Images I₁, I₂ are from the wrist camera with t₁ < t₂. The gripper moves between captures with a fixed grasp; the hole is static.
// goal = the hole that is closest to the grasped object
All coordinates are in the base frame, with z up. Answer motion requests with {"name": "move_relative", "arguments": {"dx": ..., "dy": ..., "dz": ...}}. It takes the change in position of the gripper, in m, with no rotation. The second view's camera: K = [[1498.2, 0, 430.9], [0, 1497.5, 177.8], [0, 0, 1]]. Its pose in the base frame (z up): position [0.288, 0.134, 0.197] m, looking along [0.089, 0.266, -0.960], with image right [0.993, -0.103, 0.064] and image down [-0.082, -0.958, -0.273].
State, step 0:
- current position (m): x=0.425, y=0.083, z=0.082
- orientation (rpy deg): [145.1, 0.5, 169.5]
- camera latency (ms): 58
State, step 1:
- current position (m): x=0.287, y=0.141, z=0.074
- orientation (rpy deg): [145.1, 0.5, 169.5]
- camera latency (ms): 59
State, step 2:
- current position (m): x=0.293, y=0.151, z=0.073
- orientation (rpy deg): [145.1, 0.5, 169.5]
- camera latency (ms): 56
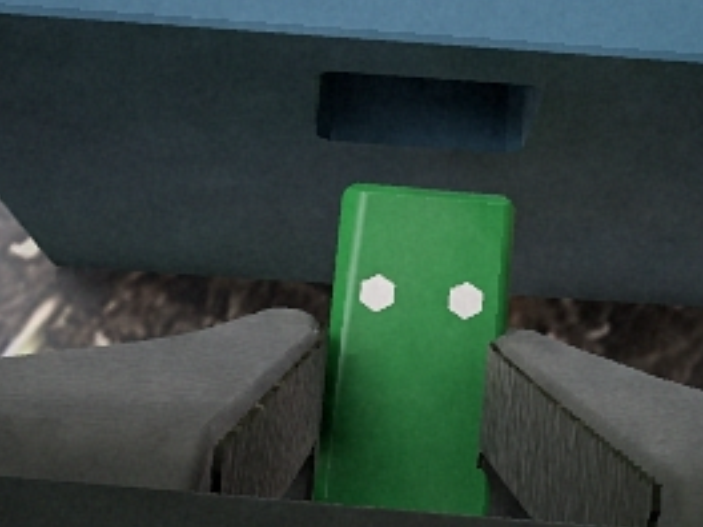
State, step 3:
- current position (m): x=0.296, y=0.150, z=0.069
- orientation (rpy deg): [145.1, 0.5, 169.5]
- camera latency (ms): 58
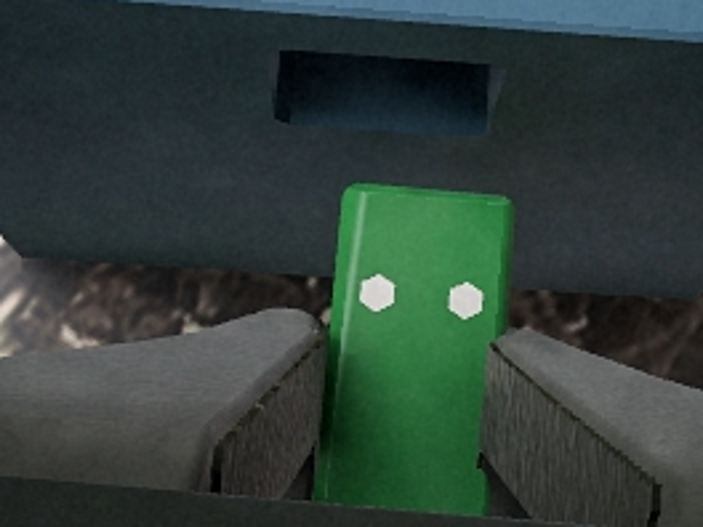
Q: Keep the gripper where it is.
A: {"name": "move_relative", "arguments": {"dx": 0.000, "dy": 0.000, "dz": 0.000}}
